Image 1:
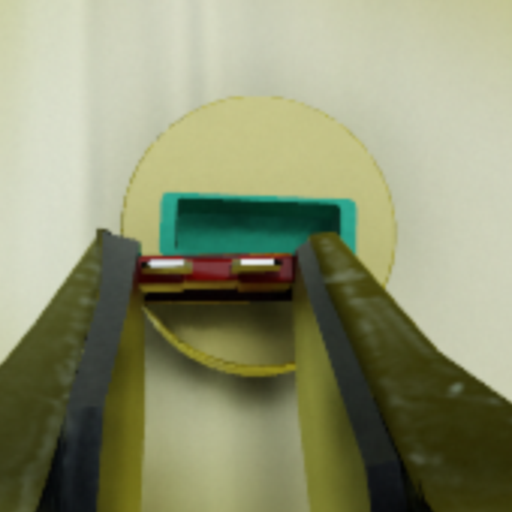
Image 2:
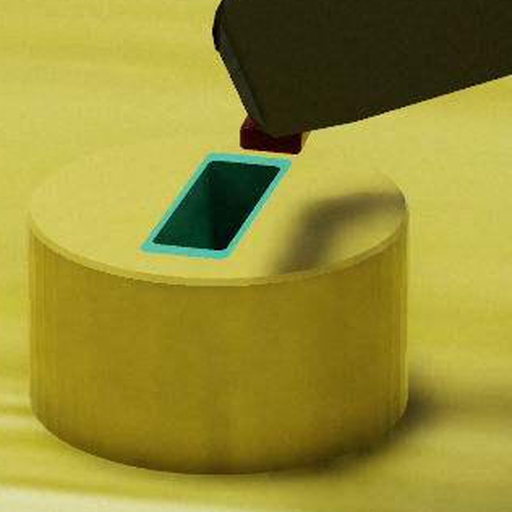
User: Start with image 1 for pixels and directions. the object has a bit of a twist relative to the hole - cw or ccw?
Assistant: ccw
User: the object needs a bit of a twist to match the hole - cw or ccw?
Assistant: cw
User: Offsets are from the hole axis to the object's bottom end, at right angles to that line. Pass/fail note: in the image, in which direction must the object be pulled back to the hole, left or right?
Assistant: Right
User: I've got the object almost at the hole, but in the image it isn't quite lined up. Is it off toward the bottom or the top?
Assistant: bottom
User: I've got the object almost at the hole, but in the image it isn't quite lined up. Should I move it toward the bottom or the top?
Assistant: top
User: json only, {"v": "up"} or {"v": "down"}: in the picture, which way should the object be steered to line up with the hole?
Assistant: {"v": "up"}
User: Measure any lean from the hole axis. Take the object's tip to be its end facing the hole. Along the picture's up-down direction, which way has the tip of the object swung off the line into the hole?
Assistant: Upward
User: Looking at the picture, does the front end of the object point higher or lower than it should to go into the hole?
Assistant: higher
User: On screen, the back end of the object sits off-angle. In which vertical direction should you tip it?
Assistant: Up
